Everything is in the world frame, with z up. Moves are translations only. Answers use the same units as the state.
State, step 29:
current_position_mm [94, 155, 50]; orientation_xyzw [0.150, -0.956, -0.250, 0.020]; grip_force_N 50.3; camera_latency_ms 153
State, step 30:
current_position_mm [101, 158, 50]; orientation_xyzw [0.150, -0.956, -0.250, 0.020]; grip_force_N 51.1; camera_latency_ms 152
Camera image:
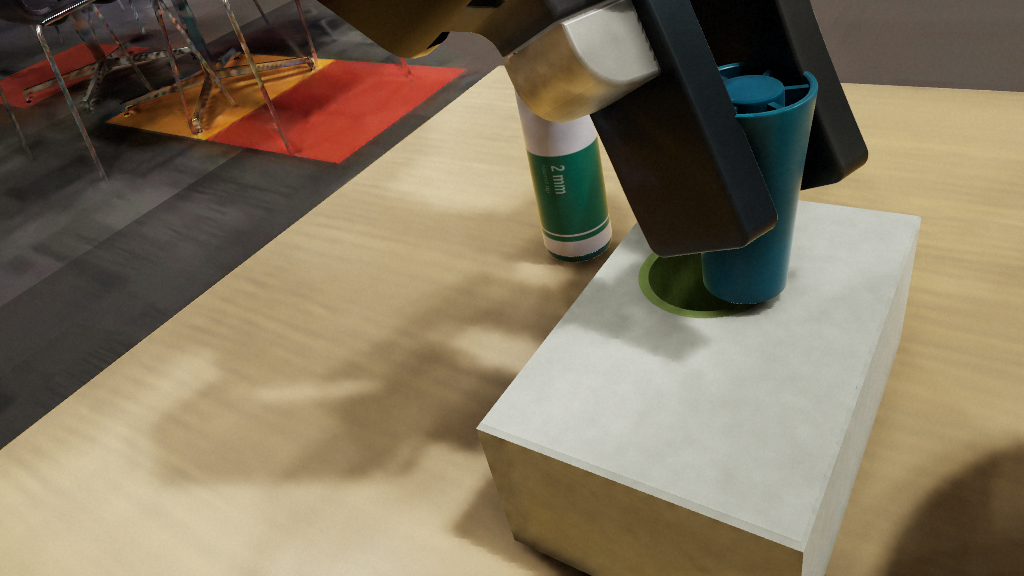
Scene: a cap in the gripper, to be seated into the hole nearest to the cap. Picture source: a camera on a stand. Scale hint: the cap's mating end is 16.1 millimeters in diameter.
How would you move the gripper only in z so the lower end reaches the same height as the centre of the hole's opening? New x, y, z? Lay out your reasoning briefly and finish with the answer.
Now at [101, 158, 50]
Move by [0, 0, -2]
x: 101 + 0 = 101
y: 158 + 0 = 158
z: 50 - 2 = 48
Answer: [101, 158, 48]
